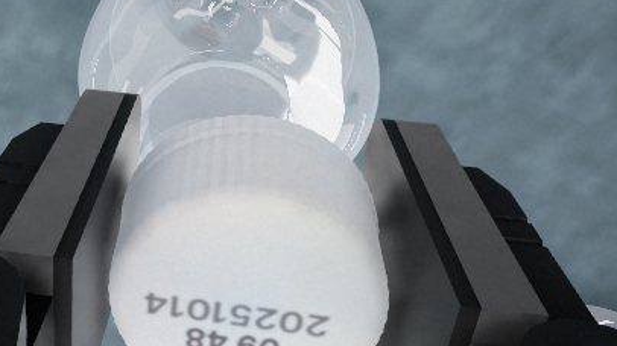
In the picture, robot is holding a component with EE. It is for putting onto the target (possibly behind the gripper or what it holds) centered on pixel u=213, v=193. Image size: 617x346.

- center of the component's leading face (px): [246, 226]
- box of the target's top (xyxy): [131, 118, 298, 262]
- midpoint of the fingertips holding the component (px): [247, 195]
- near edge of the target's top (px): [218, 117]
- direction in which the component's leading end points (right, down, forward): [0.12, -0.44, 0.89]
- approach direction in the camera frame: [0.12, -0.41, 0.90]
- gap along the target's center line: 0.0173 m
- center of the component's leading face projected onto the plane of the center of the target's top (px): [247, 158]

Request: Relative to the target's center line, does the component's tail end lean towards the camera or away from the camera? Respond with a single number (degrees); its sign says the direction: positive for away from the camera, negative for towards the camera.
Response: +2

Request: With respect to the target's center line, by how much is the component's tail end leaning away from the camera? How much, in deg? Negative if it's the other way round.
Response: +2

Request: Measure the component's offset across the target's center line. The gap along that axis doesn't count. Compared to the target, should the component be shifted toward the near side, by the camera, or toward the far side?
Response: Toward the far side, 6.3 mm.

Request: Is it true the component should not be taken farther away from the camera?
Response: No

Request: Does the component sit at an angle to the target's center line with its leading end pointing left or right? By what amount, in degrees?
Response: 0 deg
